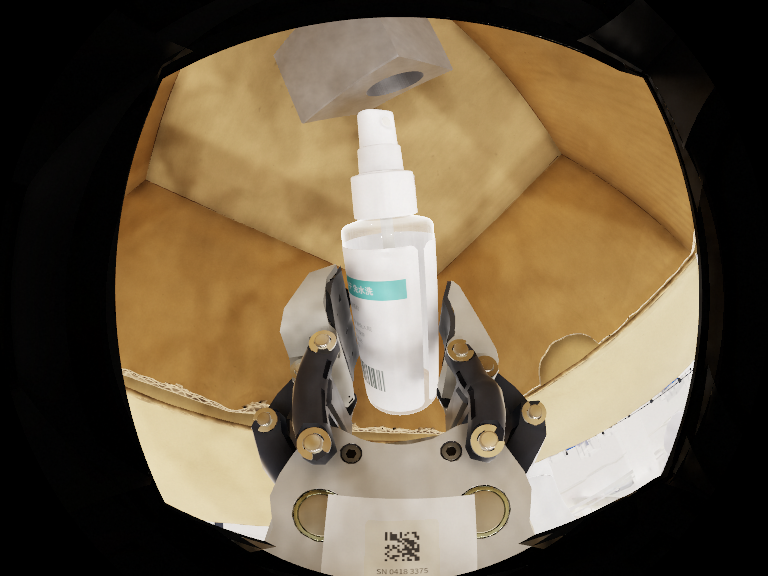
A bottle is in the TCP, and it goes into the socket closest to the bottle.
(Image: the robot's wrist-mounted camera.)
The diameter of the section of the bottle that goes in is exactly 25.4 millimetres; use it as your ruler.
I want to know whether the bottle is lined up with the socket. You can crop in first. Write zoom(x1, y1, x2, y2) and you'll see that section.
zoom(200, 0, 560, 360)
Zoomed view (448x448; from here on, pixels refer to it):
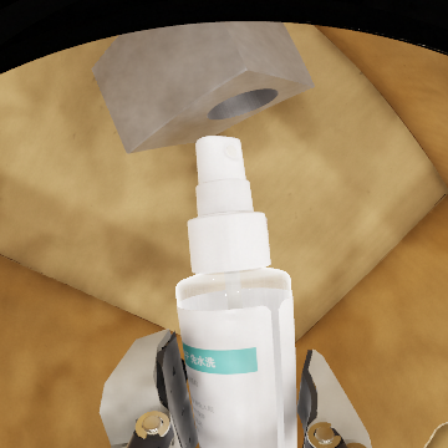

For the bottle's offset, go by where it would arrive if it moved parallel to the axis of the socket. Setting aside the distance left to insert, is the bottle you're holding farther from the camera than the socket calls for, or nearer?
Nearer

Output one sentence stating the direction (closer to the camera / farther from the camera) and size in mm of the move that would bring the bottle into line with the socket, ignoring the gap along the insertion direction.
Move it 9 mm farther from the camera.

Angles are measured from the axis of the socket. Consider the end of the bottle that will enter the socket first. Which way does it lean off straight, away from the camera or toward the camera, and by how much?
Away from the camera, 7°

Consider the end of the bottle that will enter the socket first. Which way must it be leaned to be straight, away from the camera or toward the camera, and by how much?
Toward the camera, 7°

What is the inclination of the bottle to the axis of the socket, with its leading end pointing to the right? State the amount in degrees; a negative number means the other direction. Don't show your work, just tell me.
15

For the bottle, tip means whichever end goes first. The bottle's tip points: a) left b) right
b

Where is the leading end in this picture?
(217, 140)

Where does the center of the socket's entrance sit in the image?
(242, 104)

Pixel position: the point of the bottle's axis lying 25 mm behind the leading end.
(225, 210)

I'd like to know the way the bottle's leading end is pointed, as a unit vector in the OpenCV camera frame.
[-0.10, -0.93, -0.34]

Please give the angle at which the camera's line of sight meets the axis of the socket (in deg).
74

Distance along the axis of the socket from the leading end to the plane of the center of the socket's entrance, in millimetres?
12 mm

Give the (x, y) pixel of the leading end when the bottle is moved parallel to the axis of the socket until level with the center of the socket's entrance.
(204, 110)

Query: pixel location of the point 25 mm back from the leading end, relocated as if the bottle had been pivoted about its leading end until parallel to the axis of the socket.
(244, 206)
